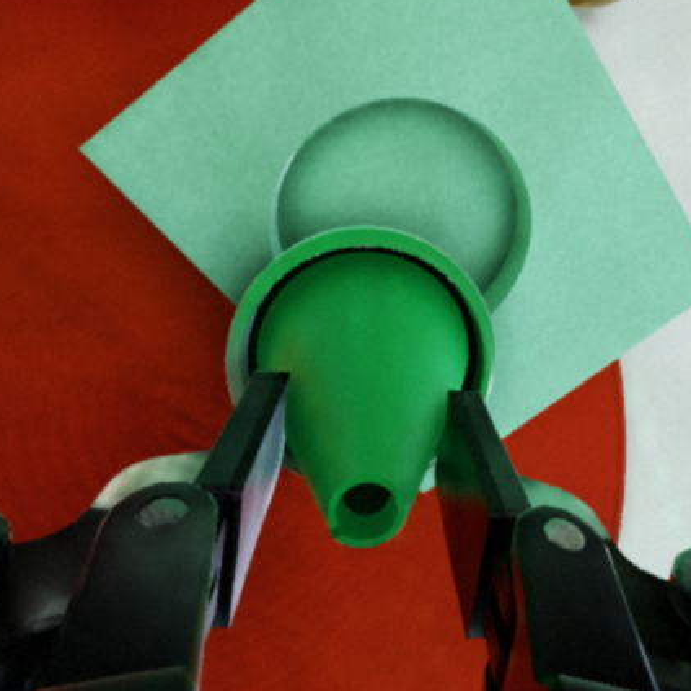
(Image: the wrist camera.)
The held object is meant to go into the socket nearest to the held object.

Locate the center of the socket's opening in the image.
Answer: (404, 234)
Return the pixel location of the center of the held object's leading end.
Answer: (364, 351)
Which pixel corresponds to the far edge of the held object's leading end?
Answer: (384, 467)
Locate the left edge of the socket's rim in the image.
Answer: (272, 254)
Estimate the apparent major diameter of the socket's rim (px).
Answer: 263
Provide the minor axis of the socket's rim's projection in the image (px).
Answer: 251
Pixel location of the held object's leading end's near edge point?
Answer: (344, 226)
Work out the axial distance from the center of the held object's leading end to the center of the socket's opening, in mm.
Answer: 9
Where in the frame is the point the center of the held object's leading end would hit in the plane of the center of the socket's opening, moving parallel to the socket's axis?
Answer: (364, 336)
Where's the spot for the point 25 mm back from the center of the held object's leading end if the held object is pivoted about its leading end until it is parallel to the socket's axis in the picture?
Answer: (367, 405)
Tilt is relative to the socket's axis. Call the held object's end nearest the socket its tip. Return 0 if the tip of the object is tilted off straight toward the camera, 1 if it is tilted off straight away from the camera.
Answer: 1
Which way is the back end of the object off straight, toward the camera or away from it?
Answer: Toward the camera, by 10°.
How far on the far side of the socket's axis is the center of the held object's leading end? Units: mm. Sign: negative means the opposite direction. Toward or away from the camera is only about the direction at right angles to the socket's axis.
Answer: 29
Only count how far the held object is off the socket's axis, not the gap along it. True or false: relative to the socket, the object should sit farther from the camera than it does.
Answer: False
